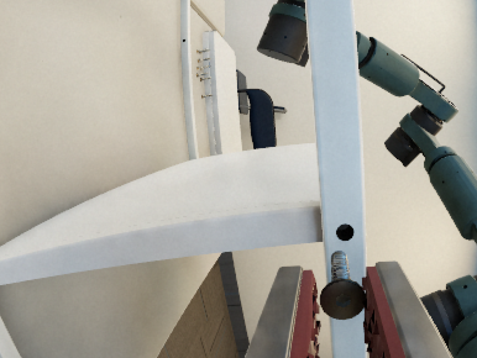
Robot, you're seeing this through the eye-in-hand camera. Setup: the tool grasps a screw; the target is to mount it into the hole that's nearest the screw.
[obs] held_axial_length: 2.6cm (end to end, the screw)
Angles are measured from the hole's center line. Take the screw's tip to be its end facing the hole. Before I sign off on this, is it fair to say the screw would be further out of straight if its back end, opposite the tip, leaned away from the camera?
No
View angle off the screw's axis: 22°
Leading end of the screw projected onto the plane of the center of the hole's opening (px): [333, 235]
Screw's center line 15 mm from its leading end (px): [341, 279]
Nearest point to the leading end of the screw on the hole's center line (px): [353, 254]
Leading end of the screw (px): [338, 257]
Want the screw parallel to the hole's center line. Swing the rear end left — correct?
No
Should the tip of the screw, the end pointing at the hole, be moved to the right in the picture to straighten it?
No
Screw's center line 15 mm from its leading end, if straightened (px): [344, 280]
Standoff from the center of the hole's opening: 20.5 mm
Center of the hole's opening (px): [345, 232]
